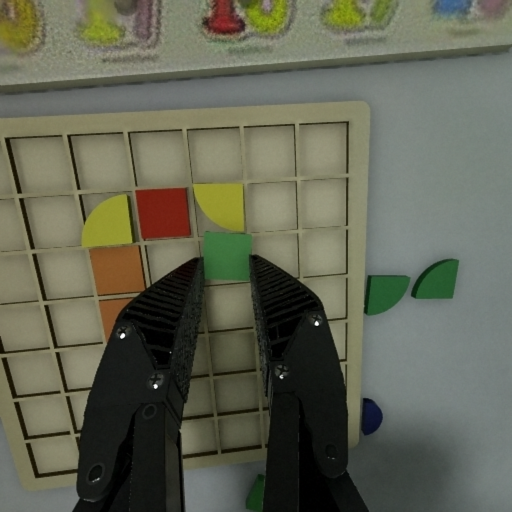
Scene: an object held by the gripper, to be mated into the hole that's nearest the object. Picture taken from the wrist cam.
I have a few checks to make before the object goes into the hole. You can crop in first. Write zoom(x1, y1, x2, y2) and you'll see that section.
zoom(170, 210, 270, 310)
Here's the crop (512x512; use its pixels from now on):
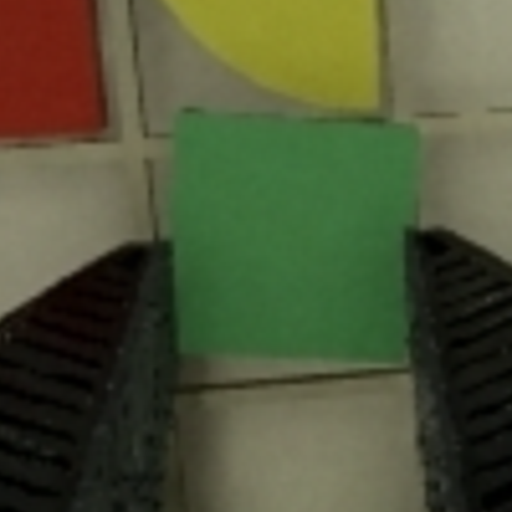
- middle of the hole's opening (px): [281, 268]
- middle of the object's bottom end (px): [294, 233]
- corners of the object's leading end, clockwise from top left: [180, 108], [419, 124], [404, 353], [171, 341]
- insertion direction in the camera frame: [-0.08, -0.18, 0.98]
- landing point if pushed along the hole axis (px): [295, 230]
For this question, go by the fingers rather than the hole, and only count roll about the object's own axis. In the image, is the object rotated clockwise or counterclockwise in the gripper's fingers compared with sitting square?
clockwise
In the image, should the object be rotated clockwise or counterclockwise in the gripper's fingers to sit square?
counterclockwise
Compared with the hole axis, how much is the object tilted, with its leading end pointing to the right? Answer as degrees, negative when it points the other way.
1
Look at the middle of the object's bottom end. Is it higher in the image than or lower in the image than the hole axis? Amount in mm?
4 mm higher
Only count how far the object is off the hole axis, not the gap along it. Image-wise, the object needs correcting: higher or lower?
Lower
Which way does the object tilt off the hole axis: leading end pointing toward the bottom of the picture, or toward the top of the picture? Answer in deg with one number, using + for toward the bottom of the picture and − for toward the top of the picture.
1
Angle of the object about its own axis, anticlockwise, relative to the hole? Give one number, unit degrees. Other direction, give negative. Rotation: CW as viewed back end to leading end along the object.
-8
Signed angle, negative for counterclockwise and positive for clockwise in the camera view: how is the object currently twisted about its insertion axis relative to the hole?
8°
